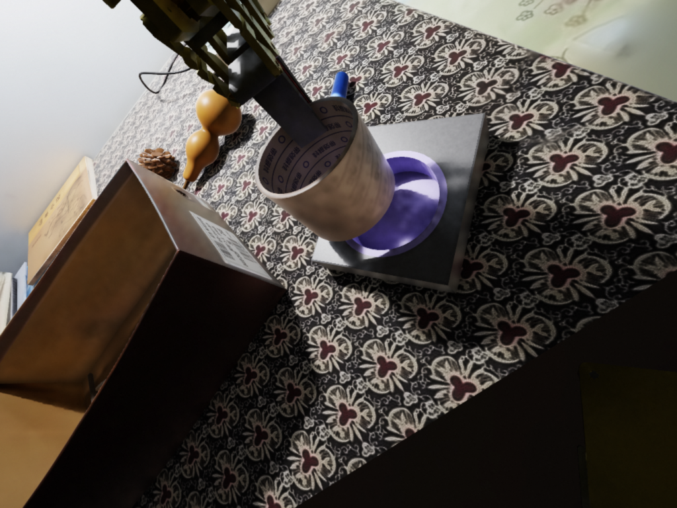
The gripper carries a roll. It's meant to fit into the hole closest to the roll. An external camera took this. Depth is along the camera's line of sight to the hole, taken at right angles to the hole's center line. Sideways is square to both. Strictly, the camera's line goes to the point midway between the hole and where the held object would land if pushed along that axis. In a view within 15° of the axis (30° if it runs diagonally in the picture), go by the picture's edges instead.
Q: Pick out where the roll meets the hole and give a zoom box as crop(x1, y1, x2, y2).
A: crop(270, 60, 520, 310)
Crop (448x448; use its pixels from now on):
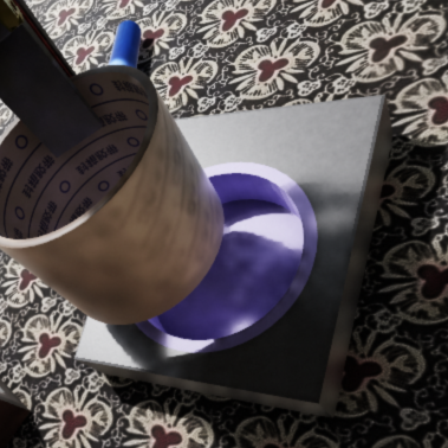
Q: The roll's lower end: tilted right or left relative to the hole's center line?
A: Left
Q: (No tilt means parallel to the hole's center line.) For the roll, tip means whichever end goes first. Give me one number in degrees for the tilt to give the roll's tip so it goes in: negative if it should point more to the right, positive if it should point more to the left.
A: -3°
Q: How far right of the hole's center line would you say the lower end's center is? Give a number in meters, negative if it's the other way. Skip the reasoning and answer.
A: -0.0187
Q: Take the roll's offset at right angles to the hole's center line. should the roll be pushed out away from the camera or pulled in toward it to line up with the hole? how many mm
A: pulled in toward the camera, 19.6 mm
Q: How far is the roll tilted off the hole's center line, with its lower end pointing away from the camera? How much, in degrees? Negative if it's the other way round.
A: -4
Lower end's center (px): [140, 244]
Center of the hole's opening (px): [210, 254]
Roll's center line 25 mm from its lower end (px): [110, 211]
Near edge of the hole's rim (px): [269, 311]
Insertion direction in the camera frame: [0.51, 0.30, 0.81]
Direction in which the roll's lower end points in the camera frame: [0.50, 0.39, 0.77]
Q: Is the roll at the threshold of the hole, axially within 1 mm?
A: No
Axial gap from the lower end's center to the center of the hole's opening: 0.0153 m
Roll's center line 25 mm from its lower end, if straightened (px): [110, 216]
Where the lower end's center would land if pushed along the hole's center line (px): [155, 259]
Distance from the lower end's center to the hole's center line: 0.0270 m
